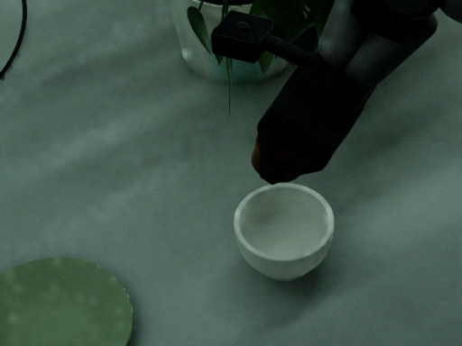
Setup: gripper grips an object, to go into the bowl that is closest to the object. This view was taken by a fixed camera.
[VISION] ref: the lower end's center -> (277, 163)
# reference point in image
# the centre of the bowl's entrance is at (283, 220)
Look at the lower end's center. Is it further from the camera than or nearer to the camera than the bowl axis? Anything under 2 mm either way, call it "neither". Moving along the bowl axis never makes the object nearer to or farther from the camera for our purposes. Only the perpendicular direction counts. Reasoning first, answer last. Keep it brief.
Lower end at (277, 163), bowl at (283, 220)
Gap along the axis ≈ 111.9 mm
Pushed straight in, it lands at (278, 240)
Its miss has a component of 20.0 px nearer to the camera
Scale that way ≈ 0.81 px/mm
Offset = 20.0 / 0.81 = 24.7 mm
Final answer: Nearer

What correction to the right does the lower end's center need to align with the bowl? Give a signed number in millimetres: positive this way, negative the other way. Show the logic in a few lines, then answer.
Lower end at (277, 163), bowl at (283, 220)
Gap along the axis ≈ 111.9 mm
Pushed straight in, it lands at (278, 240)
Its miss has a component of 5.5 px to the left
Scale that way ≈ 1.04 px/mm
Offset = 5.5 / 1.04 = 5.3 mm
Final answer: +5.3

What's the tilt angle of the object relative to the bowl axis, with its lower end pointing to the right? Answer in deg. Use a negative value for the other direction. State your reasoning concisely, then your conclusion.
Lower end at (277, 163)
20 mm back along its center line: (281, 148)
If it were straight, that would be at (276, 149)
The difference has a component of 4.9 px to the right
At about 1.12 px/mm, that's 4.9 / 1.12 = 4.4 mm
Its top leans asin(4.4 / 20) = 13° that way, so its lower end points to the left
Final answer: -13
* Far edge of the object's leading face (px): (276, 144)
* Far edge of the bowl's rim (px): (283, 186)
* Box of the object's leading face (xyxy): [251, 144, 303, 183]
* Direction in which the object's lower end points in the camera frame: [-0.18, 0.68, 0.71]
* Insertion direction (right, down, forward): [0.04, 0.65, 0.76]
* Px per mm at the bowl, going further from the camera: 0.8
